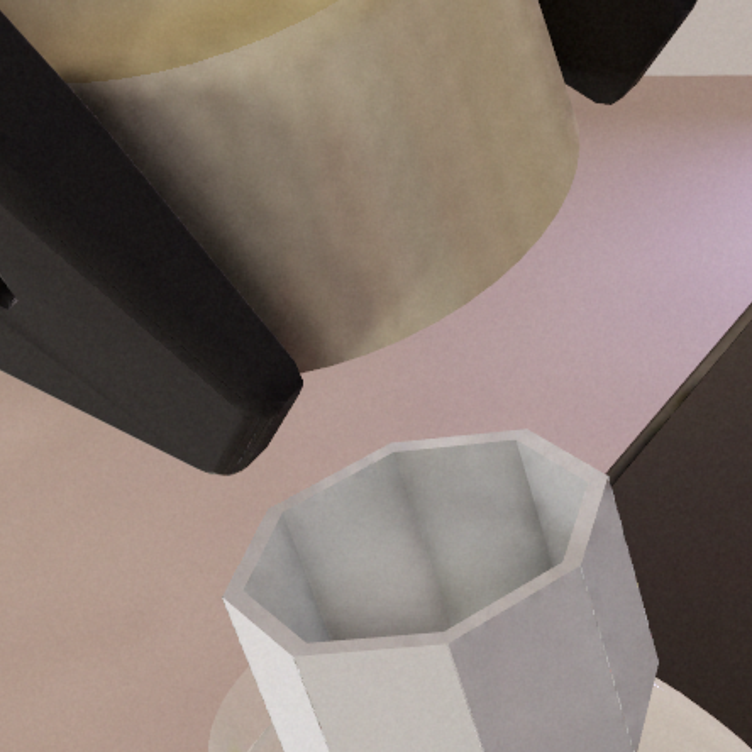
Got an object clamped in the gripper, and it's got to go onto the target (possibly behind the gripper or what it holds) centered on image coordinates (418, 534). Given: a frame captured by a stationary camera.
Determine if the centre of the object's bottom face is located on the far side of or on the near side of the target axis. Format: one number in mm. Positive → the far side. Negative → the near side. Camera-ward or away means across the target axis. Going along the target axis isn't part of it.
-3.5
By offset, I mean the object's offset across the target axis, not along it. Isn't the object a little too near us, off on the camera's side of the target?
Yes
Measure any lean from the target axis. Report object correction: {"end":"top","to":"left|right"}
{"end":"top","to":"right"}
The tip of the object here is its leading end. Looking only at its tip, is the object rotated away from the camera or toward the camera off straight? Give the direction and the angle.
Away from the camera, 10°
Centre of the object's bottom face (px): (323, 198)
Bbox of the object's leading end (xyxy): [71, 41, 580, 381]
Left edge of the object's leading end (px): (68, 296)
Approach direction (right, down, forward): [0.20, 0.81, 0.55]
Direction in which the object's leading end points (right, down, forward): [0.22, 0.68, 0.70]
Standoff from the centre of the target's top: 27.9 mm
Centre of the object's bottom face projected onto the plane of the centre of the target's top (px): (442, 554)
